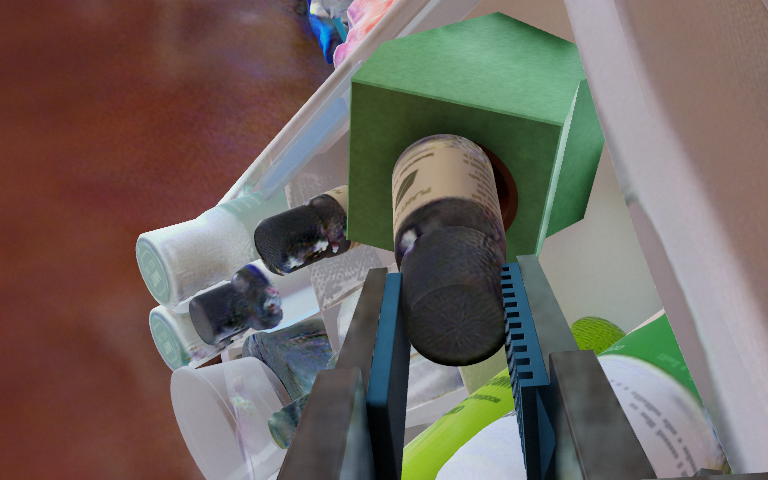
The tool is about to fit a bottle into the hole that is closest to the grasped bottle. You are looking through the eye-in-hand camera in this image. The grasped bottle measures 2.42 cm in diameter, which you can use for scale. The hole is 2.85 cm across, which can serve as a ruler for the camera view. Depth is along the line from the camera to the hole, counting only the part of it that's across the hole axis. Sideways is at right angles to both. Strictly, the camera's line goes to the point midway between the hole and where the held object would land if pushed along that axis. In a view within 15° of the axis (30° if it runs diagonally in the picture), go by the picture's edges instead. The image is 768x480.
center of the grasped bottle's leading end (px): [442, 177]
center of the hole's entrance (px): [453, 193]
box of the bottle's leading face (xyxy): [392, 131, 492, 220]
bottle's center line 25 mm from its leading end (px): [448, 231]
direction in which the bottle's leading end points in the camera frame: [0.01, -0.53, 0.85]
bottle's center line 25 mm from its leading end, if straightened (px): [409, 235]
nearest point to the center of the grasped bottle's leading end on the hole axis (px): [446, 207]
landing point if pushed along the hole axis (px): [449, 164]

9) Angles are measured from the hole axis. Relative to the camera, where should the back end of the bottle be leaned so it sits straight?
Away from the camera

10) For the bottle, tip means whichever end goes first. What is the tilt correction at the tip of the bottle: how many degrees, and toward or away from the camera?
12° toward the camera

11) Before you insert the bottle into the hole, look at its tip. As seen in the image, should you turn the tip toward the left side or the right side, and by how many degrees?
The right side, 16 degrees

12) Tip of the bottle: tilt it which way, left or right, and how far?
16° to the right

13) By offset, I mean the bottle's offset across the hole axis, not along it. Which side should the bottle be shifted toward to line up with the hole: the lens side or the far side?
the far side

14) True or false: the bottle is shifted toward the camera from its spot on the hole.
True
